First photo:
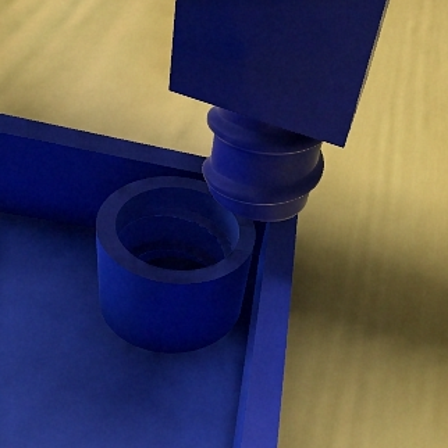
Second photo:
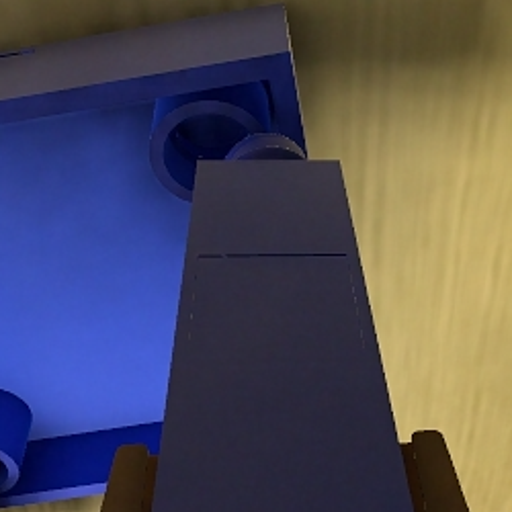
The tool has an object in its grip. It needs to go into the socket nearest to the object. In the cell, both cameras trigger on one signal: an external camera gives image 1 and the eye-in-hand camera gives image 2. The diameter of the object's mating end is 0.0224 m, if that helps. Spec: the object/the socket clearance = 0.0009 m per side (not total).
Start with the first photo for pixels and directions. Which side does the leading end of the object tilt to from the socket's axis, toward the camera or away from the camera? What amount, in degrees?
Toward, 7°
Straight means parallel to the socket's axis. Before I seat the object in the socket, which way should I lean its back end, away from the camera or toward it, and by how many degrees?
Toward the camera, by 7 degrees.
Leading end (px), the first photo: [258, 191]
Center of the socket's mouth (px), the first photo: [179, 226]
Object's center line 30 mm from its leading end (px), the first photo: [284, 59]
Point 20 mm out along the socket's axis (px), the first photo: [185, 155]
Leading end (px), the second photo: [266, 169]
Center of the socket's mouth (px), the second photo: [210, 155]
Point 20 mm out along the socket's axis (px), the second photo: [209, 200]
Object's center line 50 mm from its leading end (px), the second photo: [270, 287]
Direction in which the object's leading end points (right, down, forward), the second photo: [-0.05, -0.55, 0.83]
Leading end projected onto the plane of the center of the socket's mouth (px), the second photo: [264, 141]
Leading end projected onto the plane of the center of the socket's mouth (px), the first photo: [249, 234]
